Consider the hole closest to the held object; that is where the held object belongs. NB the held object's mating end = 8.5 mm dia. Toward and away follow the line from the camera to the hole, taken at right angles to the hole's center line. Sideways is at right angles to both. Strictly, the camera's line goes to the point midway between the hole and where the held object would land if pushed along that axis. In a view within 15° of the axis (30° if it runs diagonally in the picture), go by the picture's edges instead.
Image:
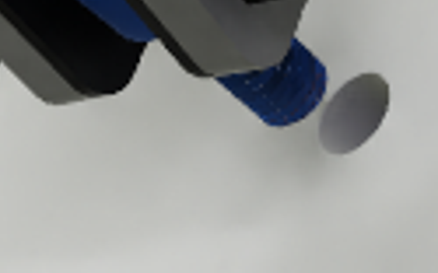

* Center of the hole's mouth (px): (352, 113)
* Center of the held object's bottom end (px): (295, 93)
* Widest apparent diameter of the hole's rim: 92 px
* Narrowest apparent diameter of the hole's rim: 54 px
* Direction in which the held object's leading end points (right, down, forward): [0.67, 0.40, 0.63]
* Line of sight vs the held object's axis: 49°
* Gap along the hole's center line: 4 mm
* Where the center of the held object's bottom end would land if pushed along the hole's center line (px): (323, 113)
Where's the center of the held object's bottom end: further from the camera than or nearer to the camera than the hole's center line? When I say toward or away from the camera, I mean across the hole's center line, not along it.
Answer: Further
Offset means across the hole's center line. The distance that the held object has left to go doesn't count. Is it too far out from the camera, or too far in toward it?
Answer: Too far out from the camera, 4 mm.
